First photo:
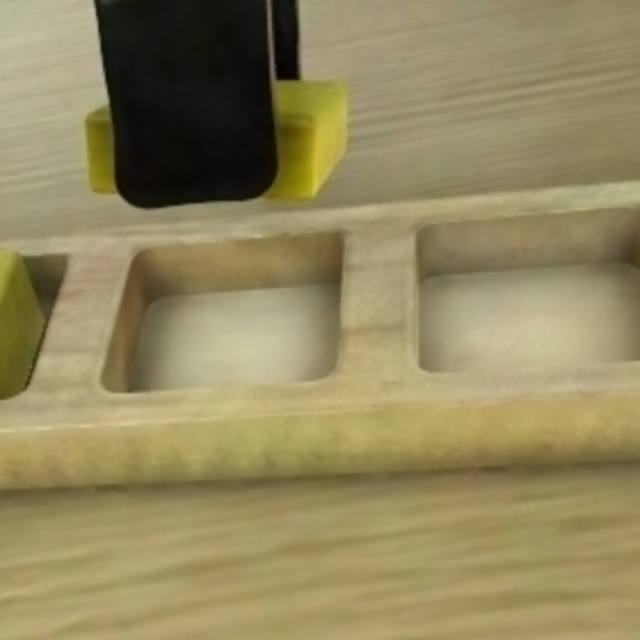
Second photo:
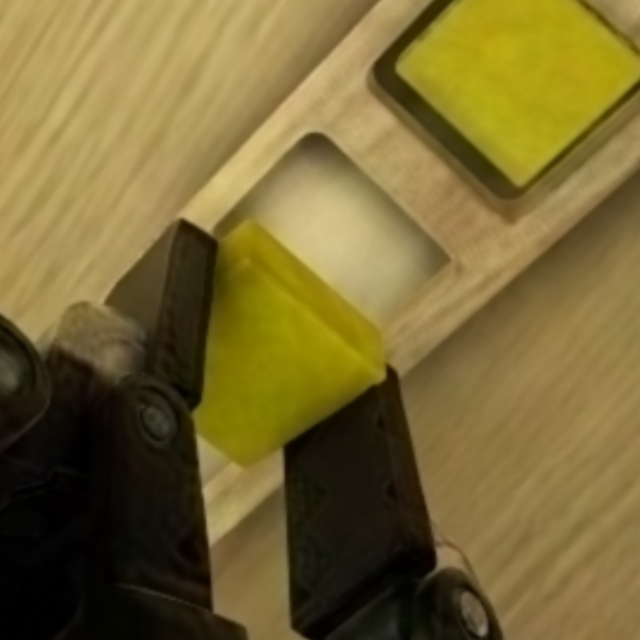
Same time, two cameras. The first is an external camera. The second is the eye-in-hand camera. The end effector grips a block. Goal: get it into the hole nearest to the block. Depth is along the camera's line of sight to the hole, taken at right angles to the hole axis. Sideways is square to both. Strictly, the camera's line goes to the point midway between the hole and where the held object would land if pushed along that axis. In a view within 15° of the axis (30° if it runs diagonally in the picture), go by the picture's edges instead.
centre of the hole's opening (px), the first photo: (226, 307)
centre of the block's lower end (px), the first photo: (225, 173)
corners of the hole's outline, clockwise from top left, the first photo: (134, 246), (345, 228), (335, 380), (95, 394)
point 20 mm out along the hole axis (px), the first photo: (204, 206)
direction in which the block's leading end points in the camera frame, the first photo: [0.02, 0.88, 0.47]
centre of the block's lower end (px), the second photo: (249, 323)
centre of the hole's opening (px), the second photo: (320, 261)
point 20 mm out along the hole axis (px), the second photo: (302, 303)
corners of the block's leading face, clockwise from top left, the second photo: (116, 317), (250, 213), (384, 330), (248, 420)
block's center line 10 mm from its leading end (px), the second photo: (245, 369)
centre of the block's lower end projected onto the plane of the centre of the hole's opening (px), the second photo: (284, 261)
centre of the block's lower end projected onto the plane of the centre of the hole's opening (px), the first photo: (255, 324)
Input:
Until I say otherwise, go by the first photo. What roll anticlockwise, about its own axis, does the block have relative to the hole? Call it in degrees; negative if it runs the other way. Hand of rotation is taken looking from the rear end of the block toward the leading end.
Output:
-6
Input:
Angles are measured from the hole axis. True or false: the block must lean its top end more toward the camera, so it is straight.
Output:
True
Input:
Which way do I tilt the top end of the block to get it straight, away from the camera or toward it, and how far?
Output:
Toward the camera, 18 degrees
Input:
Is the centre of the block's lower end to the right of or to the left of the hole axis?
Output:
right
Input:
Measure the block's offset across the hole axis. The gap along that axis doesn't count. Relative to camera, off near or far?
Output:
Near
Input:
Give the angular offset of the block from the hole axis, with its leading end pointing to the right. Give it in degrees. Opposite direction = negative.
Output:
-10
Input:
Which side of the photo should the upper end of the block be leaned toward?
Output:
The left.
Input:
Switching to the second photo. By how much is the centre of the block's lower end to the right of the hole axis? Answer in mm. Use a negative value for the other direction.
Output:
-6.3
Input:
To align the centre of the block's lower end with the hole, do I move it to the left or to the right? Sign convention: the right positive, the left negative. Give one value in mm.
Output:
+6.3
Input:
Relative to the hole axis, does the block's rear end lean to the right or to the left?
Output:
right
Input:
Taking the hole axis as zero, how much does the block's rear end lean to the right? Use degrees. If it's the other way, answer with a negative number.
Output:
+17
